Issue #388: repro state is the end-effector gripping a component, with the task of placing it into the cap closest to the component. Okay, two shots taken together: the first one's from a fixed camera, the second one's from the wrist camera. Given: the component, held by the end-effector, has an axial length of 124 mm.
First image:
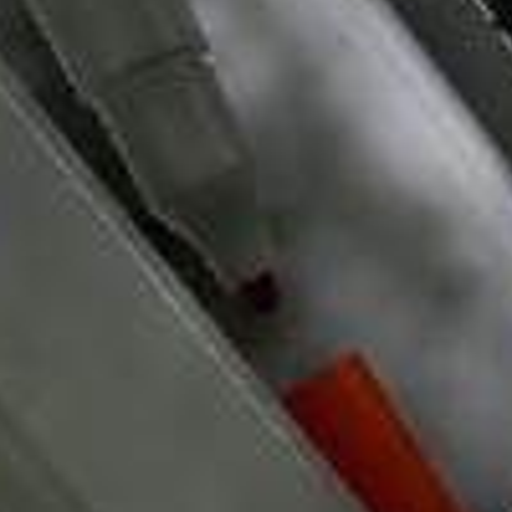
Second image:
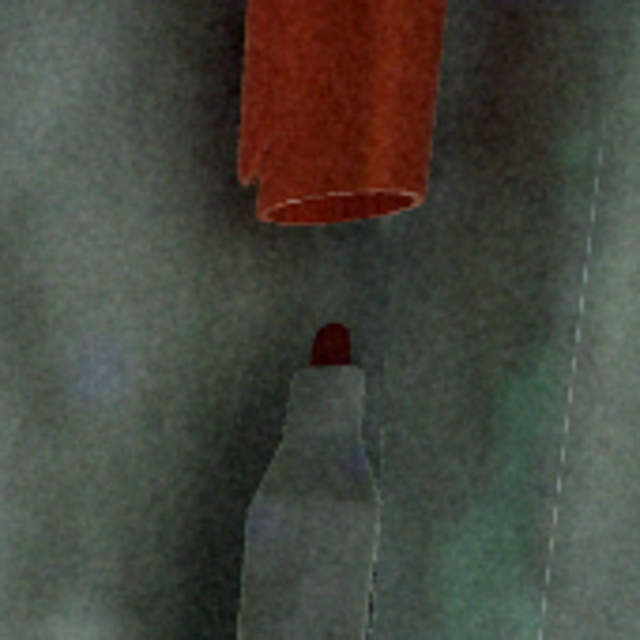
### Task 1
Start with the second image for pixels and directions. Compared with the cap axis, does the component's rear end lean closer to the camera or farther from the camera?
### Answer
closer

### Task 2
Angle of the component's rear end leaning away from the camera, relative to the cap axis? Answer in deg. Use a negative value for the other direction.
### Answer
-6

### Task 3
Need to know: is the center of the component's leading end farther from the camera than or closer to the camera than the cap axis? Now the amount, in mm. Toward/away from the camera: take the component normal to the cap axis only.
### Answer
closer, 2.0 mm

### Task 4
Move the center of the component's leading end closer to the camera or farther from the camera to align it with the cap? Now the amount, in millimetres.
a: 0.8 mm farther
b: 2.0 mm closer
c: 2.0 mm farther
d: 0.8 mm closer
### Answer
c
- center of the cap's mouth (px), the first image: (301, 385)
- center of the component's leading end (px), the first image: (270, 310)
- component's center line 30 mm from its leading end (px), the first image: (149, 76)
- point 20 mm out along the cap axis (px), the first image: (207, 241)
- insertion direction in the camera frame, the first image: [0.53, 0.84, 0.11]
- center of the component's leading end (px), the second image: (333, 323)
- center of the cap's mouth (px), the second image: (340, 208)
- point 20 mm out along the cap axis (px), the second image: (317, 450)
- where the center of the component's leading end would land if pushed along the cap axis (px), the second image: (344, 204)
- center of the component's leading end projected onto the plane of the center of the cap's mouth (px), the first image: (314, 377)

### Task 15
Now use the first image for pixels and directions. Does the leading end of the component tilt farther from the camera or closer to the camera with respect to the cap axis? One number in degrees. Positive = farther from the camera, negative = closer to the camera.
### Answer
+2

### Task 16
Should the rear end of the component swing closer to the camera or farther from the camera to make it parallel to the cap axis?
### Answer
farther
